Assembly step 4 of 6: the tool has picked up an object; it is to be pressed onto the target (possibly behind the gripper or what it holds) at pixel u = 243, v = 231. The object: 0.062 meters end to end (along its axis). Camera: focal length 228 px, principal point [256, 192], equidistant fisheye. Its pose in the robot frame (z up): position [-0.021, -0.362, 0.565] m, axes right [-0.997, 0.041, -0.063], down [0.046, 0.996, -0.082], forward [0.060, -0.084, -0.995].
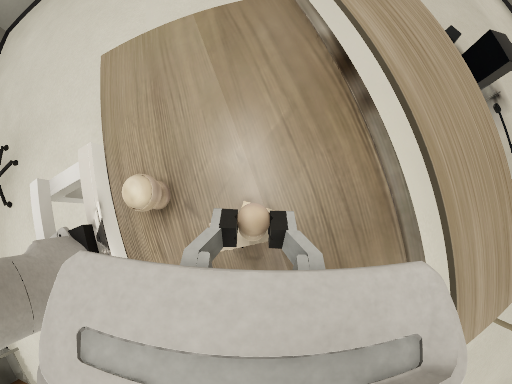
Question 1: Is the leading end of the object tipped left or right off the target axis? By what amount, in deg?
Left, 9°
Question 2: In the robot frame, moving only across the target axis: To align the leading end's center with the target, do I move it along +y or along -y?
+y
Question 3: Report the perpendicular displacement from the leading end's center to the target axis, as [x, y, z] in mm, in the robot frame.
[10.4, 5.1, 0.0]
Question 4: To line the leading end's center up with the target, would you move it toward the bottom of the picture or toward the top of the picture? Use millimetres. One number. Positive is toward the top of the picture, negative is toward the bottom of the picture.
-6
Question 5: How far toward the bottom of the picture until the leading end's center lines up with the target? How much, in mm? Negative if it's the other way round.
6
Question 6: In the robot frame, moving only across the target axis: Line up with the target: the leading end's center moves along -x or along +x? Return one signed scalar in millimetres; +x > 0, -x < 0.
10
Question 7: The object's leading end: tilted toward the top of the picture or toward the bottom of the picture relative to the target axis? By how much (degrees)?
Down, 8°
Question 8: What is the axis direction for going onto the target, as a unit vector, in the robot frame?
[0.00, 0.00, -1.00]
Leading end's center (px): [252, 227]
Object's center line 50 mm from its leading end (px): [258, 221]
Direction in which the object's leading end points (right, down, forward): [-0.09, 0.22, 0.97]
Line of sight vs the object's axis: 6°
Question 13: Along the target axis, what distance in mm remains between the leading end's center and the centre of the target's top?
Can't tell exactly from nearly end-on: probably 16 to 39 mm. A side view would settle it.
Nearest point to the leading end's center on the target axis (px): [240, 233]
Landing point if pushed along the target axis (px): [254, 225]
